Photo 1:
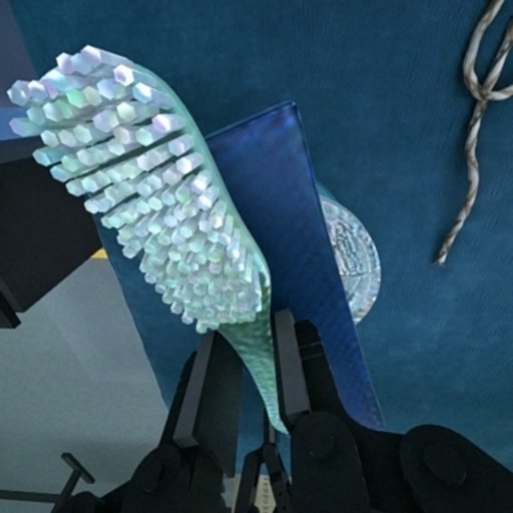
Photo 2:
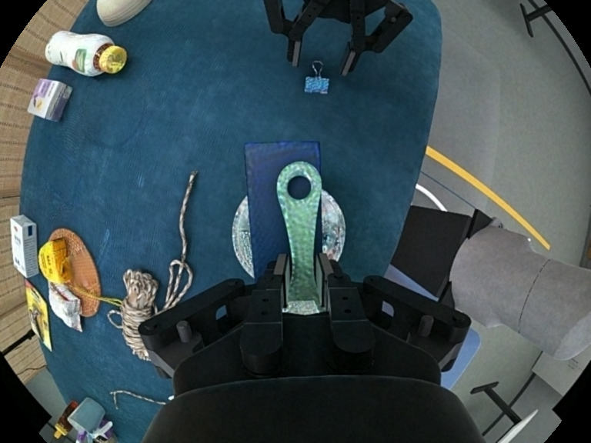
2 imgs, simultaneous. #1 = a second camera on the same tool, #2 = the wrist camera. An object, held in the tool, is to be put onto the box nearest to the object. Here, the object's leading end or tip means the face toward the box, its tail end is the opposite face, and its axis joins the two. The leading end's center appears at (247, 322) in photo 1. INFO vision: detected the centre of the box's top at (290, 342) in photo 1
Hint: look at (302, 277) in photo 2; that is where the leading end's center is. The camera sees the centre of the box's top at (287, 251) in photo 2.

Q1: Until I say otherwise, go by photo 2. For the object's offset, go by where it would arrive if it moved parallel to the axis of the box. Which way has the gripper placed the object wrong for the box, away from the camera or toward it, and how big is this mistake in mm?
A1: Away from the camera, 21 mm.
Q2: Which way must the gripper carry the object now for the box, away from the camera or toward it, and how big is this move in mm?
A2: Toward the camera, 21 mm.
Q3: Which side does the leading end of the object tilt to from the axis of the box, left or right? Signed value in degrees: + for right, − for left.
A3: +1.3
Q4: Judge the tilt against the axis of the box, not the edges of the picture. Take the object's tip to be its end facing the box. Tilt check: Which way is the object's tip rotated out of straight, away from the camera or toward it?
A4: The tip is rotated 1.5° away from the camera.
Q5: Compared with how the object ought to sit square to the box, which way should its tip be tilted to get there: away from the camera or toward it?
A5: Toward it
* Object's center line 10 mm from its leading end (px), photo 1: (246, 346)
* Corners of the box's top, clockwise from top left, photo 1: (112, 184), (294, 99), (386, 428), (288, 439)
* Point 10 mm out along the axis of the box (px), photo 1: (291, 364)
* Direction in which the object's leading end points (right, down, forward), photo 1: [0.03, -0.53, 0.85]
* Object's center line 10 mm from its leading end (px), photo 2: (303, 282)
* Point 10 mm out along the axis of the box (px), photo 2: (287, 255)
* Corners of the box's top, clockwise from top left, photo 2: (243, 142), (320, 139), (324, 336), (260, 340)
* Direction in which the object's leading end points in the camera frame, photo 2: [-0.04, -0.13, 0.99]
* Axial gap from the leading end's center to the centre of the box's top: 4 mm
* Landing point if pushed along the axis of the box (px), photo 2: (301, 275)
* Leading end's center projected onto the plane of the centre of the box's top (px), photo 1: (248, 314)
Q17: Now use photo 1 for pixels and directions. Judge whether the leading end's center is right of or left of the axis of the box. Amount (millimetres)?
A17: 16 mm left
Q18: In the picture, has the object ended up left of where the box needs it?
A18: Yes
